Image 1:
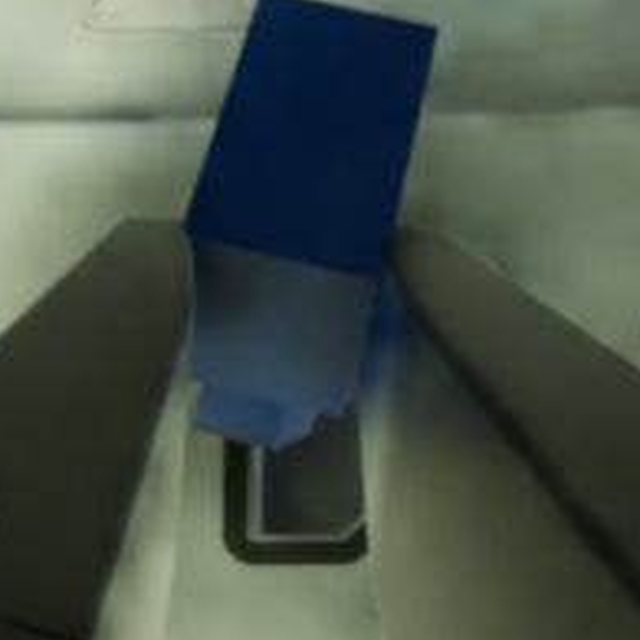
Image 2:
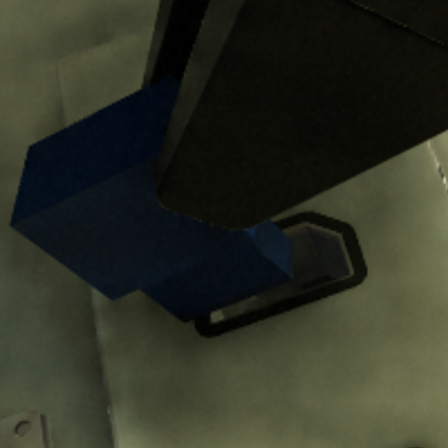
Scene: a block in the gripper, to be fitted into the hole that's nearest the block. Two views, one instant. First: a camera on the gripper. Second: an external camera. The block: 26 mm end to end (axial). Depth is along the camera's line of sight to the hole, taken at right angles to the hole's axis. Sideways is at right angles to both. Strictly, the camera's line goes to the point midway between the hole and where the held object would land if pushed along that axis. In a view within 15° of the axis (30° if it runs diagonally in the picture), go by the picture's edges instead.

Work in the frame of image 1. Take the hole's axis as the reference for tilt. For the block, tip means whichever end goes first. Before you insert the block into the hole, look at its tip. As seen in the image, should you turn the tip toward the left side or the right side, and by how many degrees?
The right side, 8 degrees
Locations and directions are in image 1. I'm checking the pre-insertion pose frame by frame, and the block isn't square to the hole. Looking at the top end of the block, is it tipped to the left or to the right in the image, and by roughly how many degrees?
To the right, about 8°
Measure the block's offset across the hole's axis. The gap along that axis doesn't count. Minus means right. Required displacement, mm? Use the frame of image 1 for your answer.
-3 mm
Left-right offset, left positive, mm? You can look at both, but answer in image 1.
3 mm
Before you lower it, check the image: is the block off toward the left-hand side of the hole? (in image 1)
Yes
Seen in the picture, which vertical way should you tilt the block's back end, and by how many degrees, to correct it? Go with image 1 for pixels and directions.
Down, 18°
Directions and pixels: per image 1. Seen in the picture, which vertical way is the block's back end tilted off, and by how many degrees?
Up, 18°
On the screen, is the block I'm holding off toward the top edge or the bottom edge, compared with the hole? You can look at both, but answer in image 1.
top
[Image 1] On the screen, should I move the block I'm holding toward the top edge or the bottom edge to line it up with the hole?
bottom
